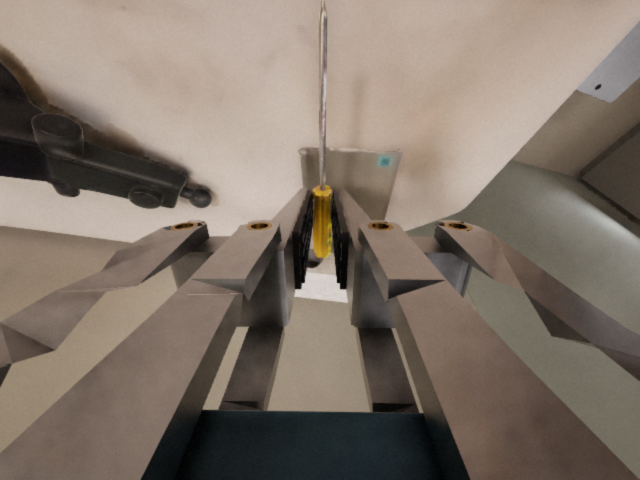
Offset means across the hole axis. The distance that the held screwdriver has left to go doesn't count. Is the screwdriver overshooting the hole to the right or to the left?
right
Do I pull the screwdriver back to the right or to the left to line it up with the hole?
left
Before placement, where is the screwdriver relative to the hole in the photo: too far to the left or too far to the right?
It's too far to the right.
